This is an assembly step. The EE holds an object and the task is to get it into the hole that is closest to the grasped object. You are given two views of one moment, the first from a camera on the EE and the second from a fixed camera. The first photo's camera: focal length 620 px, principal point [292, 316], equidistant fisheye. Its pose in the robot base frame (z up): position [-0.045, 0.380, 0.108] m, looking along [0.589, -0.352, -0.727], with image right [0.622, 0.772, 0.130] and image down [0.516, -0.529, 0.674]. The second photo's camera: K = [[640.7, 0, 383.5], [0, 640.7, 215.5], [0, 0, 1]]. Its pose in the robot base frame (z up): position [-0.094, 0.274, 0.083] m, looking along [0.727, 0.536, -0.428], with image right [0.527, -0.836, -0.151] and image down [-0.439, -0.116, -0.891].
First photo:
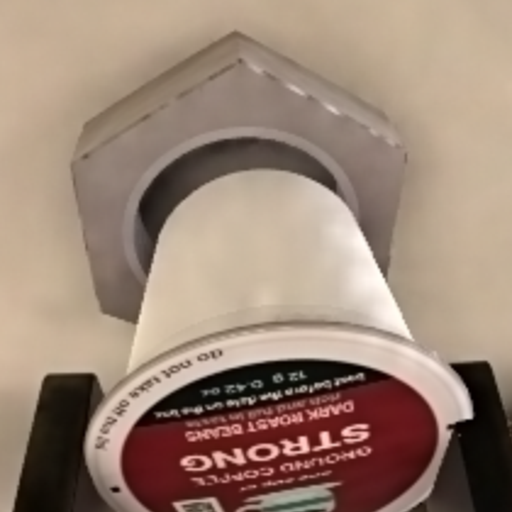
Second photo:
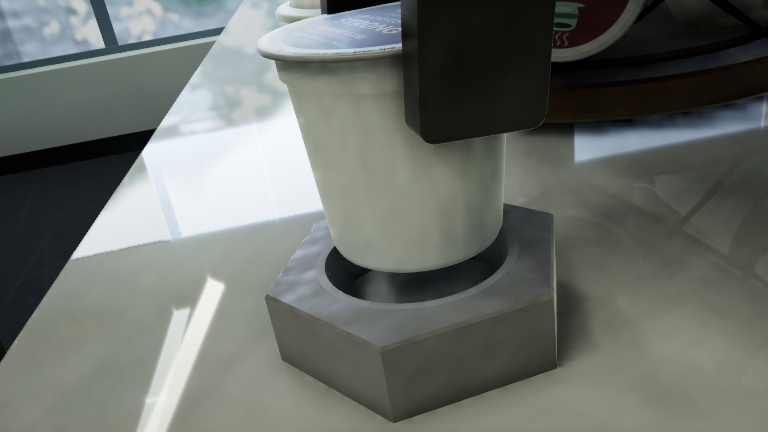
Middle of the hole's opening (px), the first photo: [242, 236]
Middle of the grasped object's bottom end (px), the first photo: [258, 254]
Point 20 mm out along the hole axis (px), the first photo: [250, 310]
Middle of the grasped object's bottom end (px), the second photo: [417, 231]
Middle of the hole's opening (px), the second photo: [415, 251]
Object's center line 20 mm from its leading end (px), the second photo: [406, 144]
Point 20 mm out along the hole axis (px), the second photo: [402, 165]
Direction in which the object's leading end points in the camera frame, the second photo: [0.13, 0.89, 0.44]
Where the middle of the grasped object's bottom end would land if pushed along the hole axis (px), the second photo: [419, 244]
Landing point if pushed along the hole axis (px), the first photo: [256, 243]

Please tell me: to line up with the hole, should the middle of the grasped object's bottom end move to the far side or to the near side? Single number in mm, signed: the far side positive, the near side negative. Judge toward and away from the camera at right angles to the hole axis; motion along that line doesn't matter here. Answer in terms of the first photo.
-2.0

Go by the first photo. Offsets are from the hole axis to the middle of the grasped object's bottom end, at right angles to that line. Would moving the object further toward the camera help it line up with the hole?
Yes

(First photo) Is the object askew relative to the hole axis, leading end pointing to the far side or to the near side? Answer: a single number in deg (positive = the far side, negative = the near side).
-1

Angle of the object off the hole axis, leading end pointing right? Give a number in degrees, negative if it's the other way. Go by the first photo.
1

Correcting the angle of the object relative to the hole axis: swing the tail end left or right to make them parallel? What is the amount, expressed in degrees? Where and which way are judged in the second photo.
1° left
